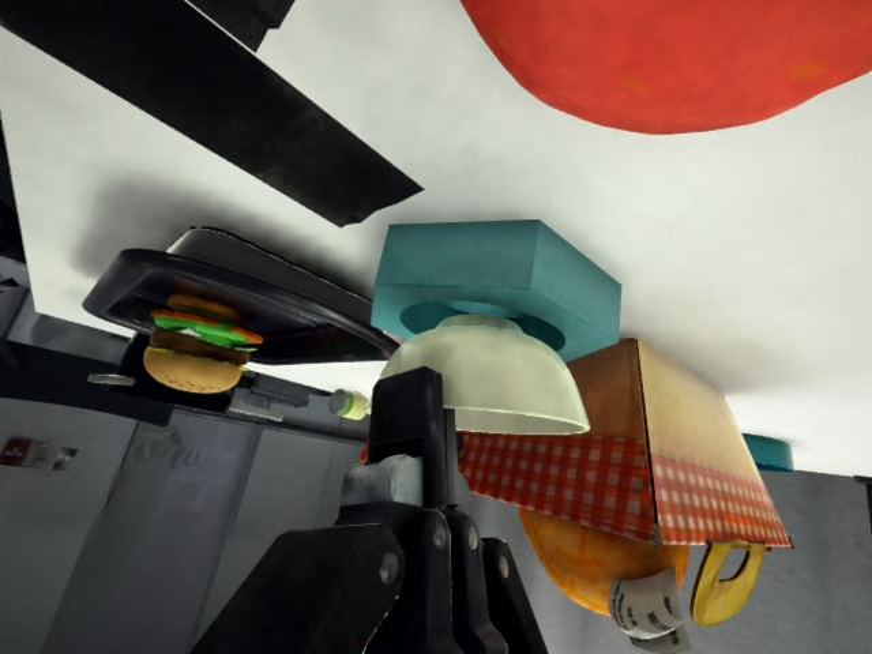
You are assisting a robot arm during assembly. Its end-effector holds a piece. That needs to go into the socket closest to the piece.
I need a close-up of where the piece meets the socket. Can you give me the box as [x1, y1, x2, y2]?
[260, 0, 720, 460]
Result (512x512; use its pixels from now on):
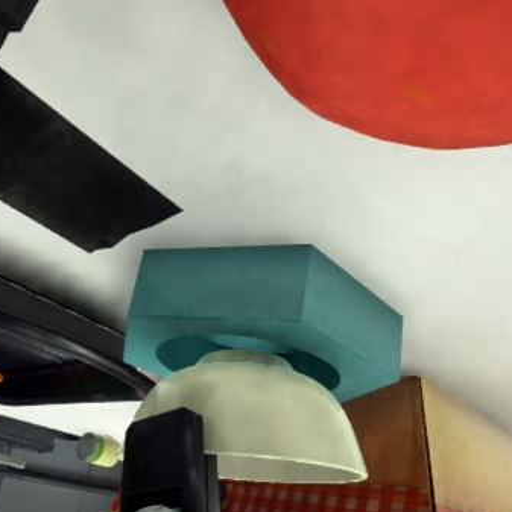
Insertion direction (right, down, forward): [0.18, -0.94, 0.30]
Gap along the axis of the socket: 4.4 mm
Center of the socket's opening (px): (245, 370)
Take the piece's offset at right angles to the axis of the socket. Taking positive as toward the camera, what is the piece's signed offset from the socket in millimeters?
+21.4 mm
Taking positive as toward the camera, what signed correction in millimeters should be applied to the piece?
-21.4 mm
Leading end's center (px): (244, 364)
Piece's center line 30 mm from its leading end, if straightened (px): (231, 446)
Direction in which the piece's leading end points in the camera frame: [0.09, -0.95, 0.31]
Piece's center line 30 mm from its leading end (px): (239, 447)
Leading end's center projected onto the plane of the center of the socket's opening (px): (246, 353)
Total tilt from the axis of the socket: 5.6°
